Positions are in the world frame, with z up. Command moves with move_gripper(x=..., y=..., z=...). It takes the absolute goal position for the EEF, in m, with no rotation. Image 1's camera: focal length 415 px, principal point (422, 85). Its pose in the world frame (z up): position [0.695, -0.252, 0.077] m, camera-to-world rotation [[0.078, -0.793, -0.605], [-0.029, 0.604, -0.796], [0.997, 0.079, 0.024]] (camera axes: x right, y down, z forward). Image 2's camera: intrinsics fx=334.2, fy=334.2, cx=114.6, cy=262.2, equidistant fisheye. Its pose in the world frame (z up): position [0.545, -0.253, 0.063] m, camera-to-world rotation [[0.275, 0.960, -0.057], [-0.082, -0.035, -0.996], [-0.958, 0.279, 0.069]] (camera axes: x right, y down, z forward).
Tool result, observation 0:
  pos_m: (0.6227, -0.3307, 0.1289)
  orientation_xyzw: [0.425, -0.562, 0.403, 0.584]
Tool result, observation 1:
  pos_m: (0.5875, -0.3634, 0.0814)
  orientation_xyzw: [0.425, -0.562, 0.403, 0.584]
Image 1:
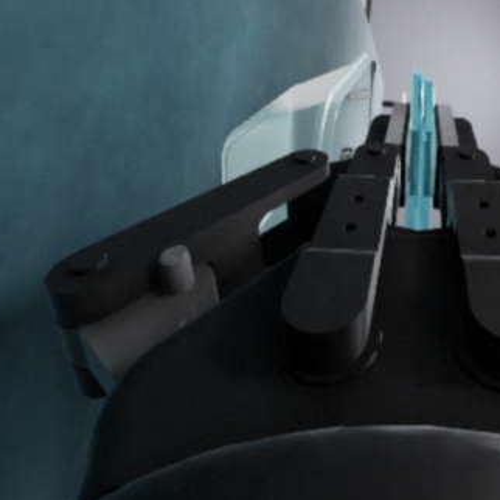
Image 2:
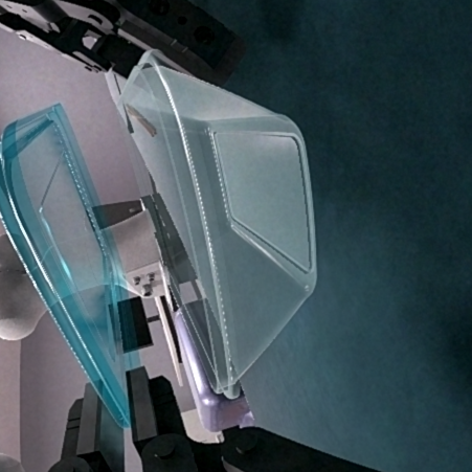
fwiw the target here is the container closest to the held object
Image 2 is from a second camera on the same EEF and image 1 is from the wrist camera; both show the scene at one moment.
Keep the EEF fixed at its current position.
move_gripper(x=0.5875, y=-0.3634, z=0.0814)
